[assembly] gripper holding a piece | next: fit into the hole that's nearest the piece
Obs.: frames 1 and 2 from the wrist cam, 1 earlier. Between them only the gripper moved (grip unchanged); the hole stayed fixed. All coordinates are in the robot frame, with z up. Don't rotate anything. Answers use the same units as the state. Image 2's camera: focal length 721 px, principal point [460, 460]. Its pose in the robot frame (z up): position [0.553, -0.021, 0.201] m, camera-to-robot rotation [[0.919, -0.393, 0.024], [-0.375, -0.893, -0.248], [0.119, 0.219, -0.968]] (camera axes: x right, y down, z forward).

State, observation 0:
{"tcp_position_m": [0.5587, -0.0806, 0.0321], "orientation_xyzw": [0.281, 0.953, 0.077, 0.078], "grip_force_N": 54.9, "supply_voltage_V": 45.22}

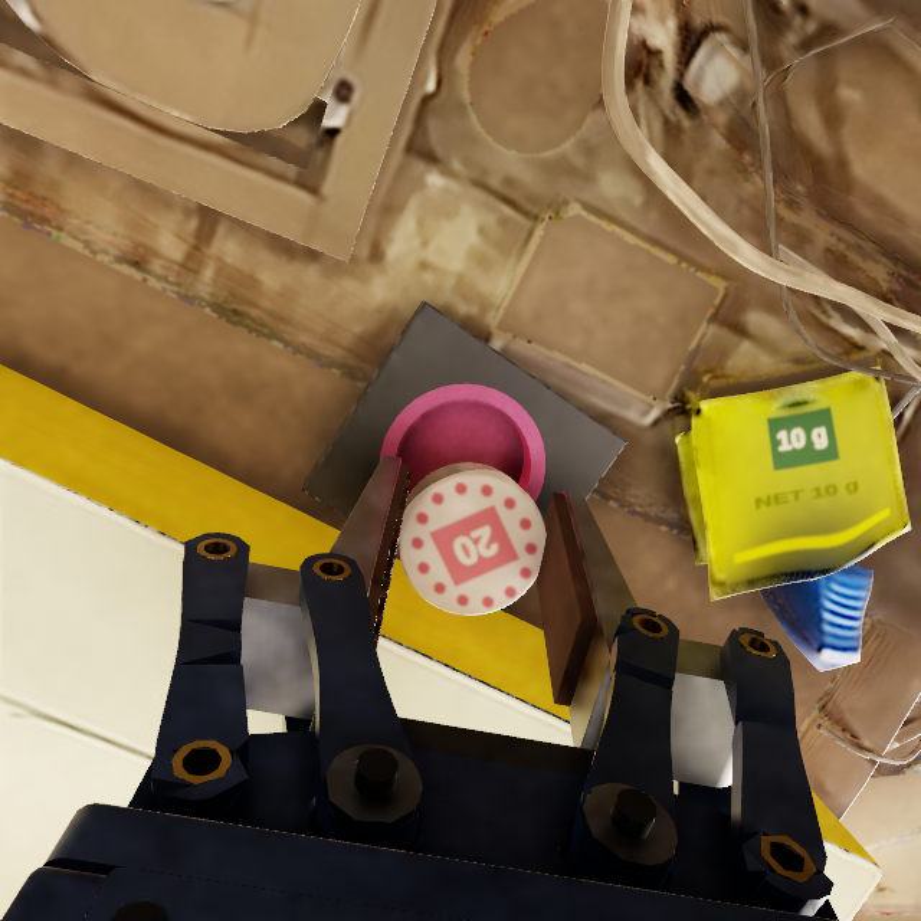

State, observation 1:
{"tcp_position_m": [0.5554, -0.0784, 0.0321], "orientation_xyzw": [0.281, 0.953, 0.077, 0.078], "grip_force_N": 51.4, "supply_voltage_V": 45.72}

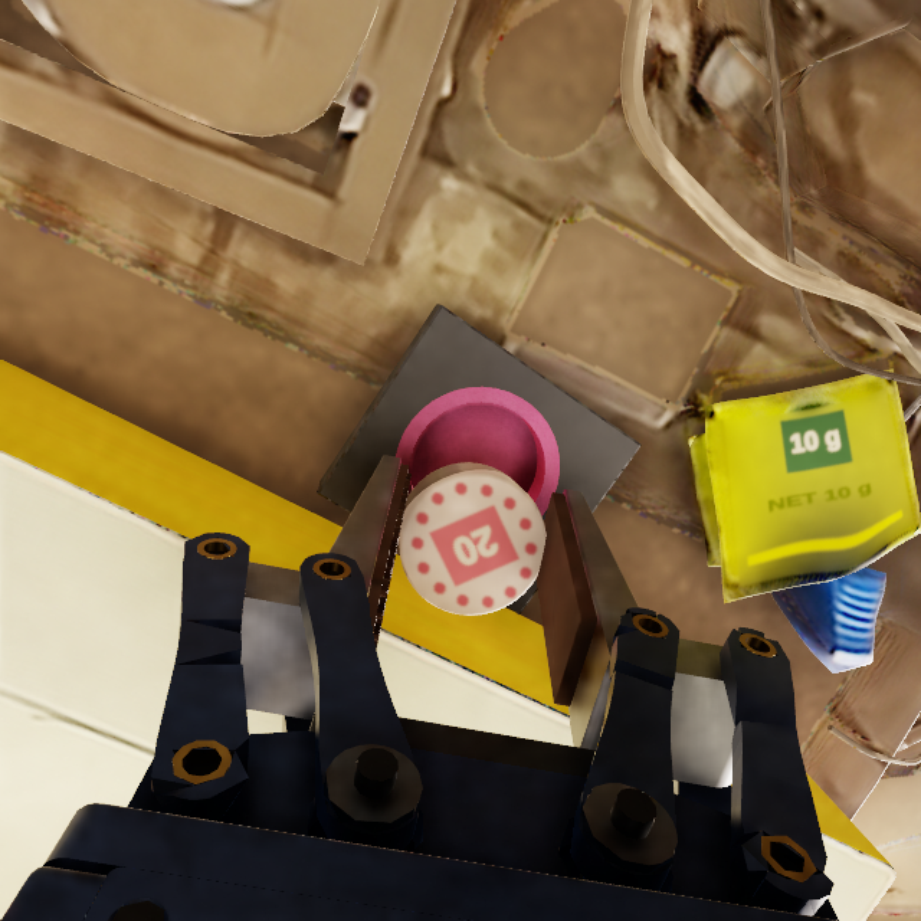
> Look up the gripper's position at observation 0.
[0.5587, -0.0806, 0.0321]

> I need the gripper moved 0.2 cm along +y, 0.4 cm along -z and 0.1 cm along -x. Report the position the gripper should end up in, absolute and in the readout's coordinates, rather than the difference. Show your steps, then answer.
Now at [0.5554, -0.0784, 0.0321]
Move by [-0.0010, 0.0020, -0.0040]
x: 0.5554 - 0.0010 = 0.5544
y: -0.0784 + 0.0020 = -0.0764
z: 0.0321 - 0.0040 = 0.0281
Answer: [0.5544, -0.0764, 0.0281]
